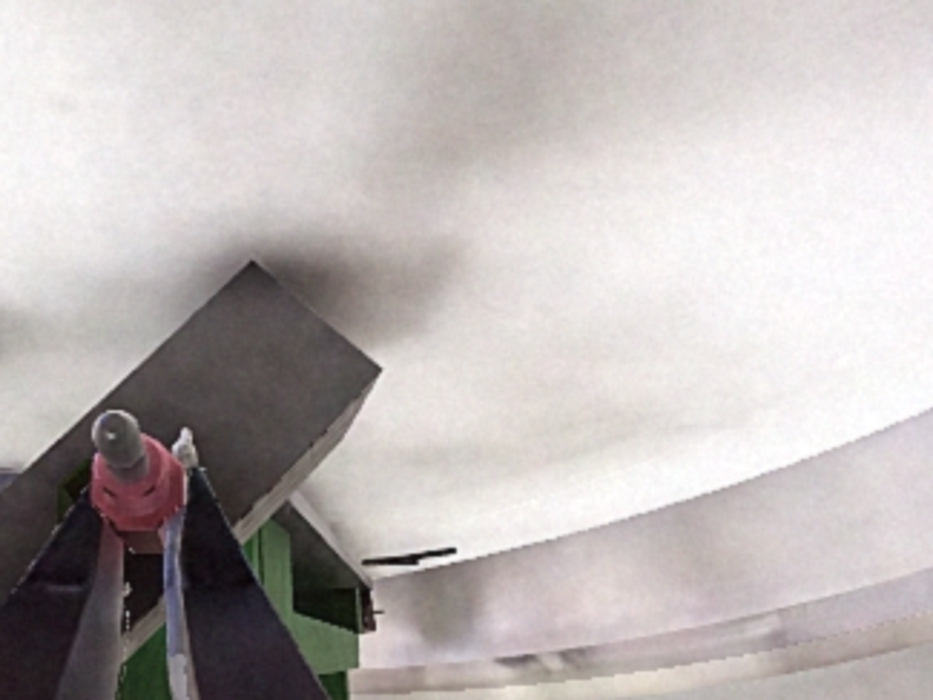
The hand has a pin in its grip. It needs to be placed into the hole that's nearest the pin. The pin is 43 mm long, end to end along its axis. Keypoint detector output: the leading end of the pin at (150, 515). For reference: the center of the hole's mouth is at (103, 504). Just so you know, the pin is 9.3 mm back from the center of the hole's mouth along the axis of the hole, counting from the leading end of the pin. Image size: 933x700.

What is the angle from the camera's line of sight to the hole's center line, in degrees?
12°
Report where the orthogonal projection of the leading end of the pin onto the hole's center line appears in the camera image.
(96, 491)
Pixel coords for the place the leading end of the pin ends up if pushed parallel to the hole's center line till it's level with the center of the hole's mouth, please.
(154, 527)
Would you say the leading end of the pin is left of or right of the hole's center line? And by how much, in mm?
Right, 7.0 mm
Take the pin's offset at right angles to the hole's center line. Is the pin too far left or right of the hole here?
right
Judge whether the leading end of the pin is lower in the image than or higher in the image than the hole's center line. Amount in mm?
Lower, 3.0 mm
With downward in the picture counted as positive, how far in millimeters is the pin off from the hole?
+3.0 mm
